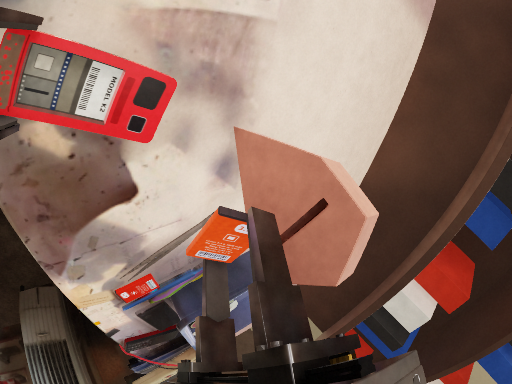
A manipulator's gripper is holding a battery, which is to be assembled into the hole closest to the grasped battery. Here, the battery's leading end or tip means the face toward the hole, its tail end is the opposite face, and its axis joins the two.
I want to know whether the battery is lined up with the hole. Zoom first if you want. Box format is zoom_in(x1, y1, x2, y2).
zoom_in(180, 160, 400, 380)
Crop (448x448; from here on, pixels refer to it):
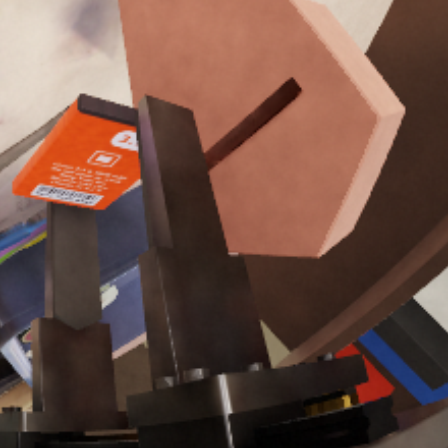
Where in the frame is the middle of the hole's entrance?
(240, 133)
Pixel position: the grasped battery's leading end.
(140, 171)
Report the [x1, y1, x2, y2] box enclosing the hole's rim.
[186, 75, 303, 182]
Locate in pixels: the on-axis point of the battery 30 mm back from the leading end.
(53, 152)
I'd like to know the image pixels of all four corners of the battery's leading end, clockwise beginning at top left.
(101, 197), (187, 120), (190, 136), (103, 211)
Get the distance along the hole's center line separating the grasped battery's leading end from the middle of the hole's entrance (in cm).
2.49 cm
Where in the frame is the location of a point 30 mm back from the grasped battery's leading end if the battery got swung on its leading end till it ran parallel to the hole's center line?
(65, 186)
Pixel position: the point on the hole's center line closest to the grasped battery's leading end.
(194, 142)
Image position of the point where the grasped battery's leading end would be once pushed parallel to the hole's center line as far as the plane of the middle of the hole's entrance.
(189, 160)
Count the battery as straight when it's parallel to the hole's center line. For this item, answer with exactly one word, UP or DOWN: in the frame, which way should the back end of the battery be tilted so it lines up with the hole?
DOWN
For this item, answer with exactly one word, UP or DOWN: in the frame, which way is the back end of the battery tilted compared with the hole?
UP
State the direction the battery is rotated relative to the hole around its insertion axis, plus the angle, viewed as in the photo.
clockwise, 3°
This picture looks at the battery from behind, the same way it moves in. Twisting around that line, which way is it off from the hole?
Clockwise.
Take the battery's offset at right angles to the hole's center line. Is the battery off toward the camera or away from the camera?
away from the camera
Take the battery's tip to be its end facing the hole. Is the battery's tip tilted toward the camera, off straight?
Yes.
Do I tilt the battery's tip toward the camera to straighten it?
No.
